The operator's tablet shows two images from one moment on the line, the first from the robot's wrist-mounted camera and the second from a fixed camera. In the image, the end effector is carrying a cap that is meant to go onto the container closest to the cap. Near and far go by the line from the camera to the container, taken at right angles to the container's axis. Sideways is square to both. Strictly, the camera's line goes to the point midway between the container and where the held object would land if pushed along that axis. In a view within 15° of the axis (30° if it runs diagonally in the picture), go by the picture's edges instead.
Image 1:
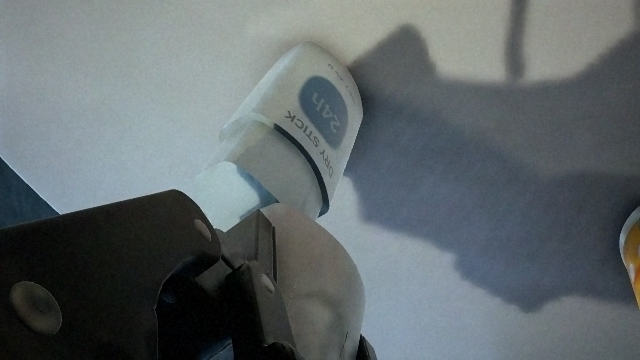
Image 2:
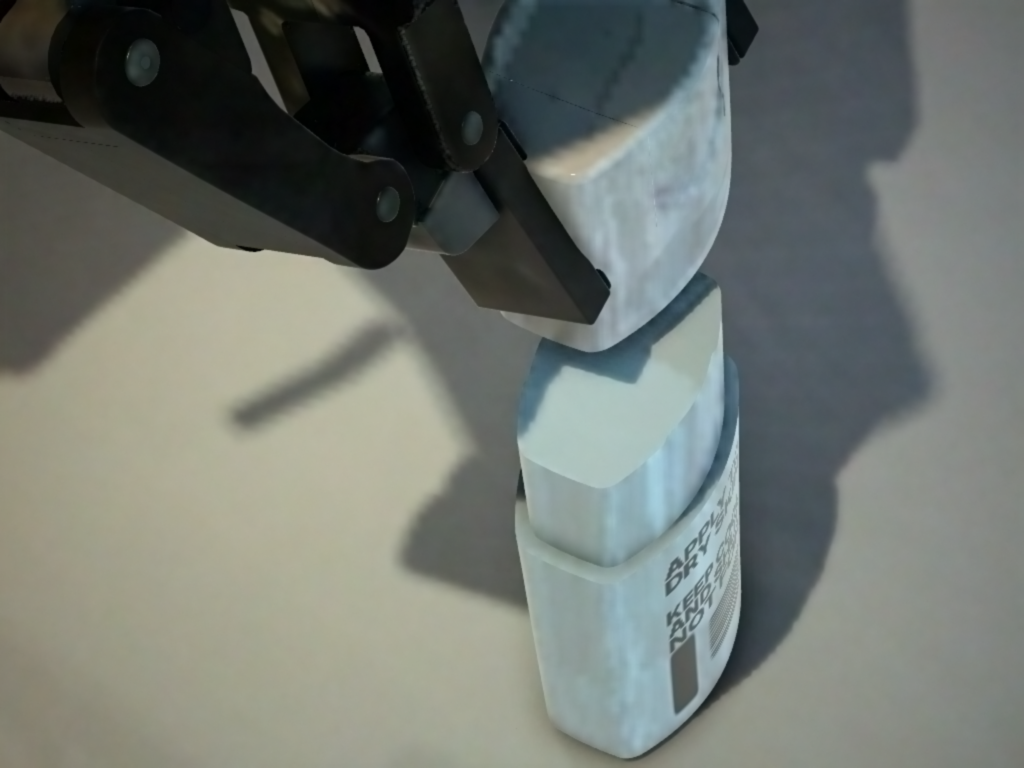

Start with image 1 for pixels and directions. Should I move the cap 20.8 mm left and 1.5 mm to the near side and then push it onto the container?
Yes. It's already straight, so go ahead.
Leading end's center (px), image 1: [303, 265]
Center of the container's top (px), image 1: [248, 218]
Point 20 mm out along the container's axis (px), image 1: [224, 261]
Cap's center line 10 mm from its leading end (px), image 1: [295, 288]
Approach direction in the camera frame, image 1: [0.23, -0.53, 0.82]
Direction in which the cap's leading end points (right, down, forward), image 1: [0.21, -0.53, 0.82]
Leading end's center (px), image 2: [614, 222]
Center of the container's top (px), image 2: [619, 365]
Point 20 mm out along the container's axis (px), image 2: [613, 296]
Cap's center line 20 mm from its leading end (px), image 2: [606, 146]
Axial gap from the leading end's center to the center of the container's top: 6.6 mm
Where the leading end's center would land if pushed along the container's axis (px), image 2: [616, 245]
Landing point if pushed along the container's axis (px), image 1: [308, 251]
